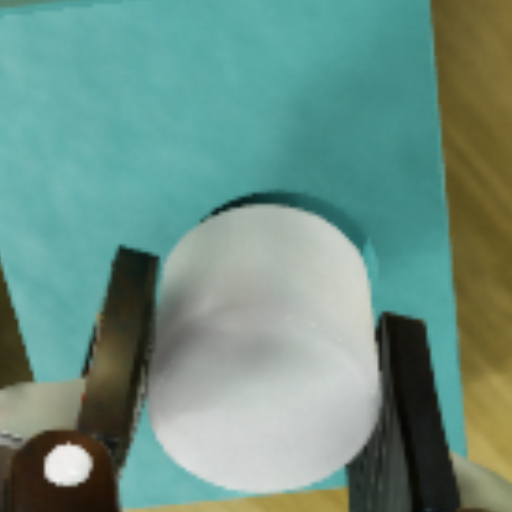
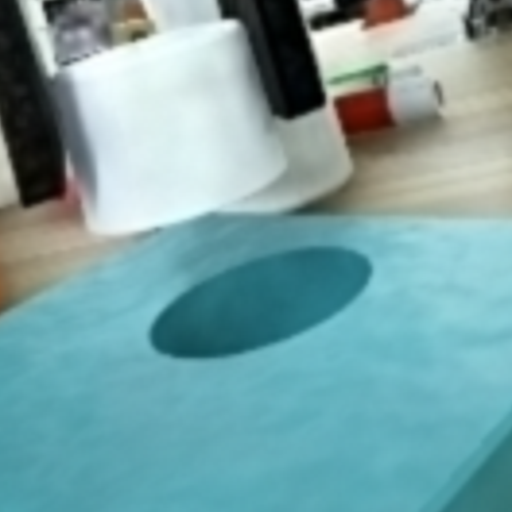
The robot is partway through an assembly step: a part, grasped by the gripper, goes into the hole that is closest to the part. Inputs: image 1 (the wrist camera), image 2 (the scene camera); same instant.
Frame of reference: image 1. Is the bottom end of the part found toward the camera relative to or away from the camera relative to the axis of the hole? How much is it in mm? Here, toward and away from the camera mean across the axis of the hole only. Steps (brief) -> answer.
Image 1: leading end at [264, 292], hole at [277, 275]
Image 2: leading end at [188, 193], hole at [260, 296]
Let g be the gap along the axis, d the offset away from image 1's camera, and s the offset to the right in image 1
s ≈ -2.2 mm
In image 1 it looks 2.7 mm out along the axis: 0.61 g + 0.79 d + 0.01 s = 2.7
In image 2 it looks 18.9 mm out along the axis: 0.94 g - 0.3 d + 0.16 s = 18.9
Solving: g = 17.3 mm, d = -9.9 mm
Answer: toward, 9.9 mm
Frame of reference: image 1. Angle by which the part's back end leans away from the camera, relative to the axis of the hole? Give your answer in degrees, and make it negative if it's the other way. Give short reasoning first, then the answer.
If it were straight, the part would be seen about 38° from end-on
It's seen about 38° from end-on
Its back end leans 38 - 38 = 0°
Answer: 0
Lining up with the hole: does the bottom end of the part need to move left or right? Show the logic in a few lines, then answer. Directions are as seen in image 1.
Leading end at [264, 292], hole at [277, 275]
Gap along the axis ≈ 17.4 mm
Pushed straight in, it lands at [266, 230]
Its miss has a component of 12.3 px left
Scale that way ≈ 5.48 px/mm
Offset = 12.3 / 5.48 = 2.2 mm
Answer: right
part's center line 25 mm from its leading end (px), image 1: [264, 406]
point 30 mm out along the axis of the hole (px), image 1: [277, 395]
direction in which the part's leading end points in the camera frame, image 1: [-0.02, -0.39, 0.92]
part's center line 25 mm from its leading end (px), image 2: [147, 49]
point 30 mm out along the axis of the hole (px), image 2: [206, 115]
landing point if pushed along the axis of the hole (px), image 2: [217, 293]
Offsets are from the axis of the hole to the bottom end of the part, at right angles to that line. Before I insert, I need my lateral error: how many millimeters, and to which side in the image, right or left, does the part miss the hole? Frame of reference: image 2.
6.4 mm, left
